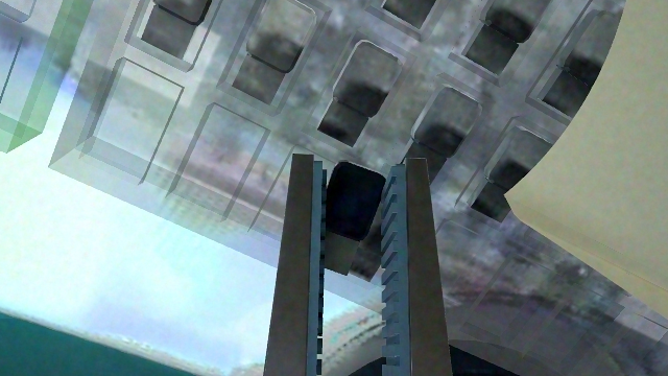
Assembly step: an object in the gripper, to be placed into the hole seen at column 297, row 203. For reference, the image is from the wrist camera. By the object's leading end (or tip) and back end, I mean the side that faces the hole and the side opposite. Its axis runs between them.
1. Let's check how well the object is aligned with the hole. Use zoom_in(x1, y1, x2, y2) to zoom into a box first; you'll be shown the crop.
zoom_in(220, 20, 530, 330)
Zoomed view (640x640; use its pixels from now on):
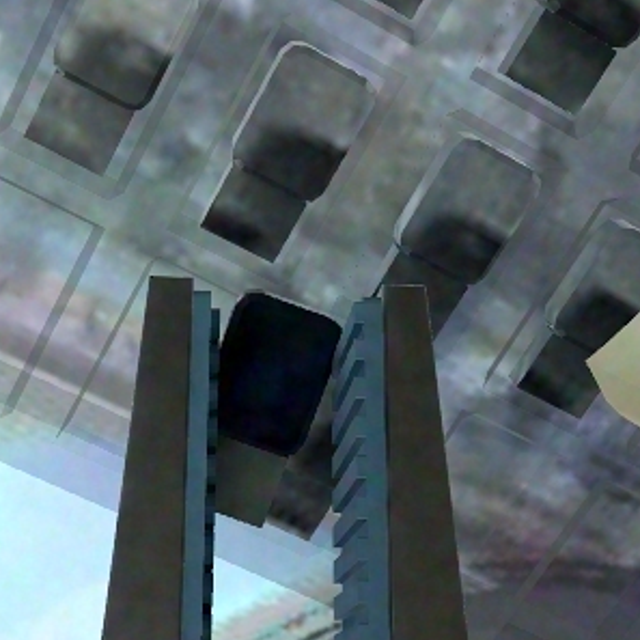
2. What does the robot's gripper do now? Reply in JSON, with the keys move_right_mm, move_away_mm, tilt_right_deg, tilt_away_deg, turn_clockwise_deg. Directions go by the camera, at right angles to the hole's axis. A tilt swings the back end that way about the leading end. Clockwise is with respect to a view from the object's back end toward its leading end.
{"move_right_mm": -13.4, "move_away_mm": 4.5, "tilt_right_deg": 1, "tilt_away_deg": 13, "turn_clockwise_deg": 8}
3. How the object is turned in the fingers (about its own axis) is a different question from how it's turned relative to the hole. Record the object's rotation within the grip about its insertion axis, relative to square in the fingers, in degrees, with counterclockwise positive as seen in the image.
-18°
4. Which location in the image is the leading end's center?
[255, 401]
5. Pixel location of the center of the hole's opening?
[160, 378]
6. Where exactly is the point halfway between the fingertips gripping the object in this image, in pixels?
[280, 346]
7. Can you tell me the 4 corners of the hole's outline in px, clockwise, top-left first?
[153, 252], [271, 311], [166, 493], [52, 443]
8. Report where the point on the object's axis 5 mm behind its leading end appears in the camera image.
[256, 409]
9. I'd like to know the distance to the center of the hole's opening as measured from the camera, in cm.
16.6 cm
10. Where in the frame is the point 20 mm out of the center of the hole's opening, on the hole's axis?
[156, 437]
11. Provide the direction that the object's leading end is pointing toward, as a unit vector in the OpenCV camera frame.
[-0.01, -0.15, 0.99]
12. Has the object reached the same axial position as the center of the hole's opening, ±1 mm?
no
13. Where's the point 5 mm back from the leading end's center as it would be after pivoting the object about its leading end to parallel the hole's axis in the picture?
[257, 417]
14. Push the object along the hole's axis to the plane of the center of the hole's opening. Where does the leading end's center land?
[248, 348]
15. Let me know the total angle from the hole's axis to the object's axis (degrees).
13 degrees
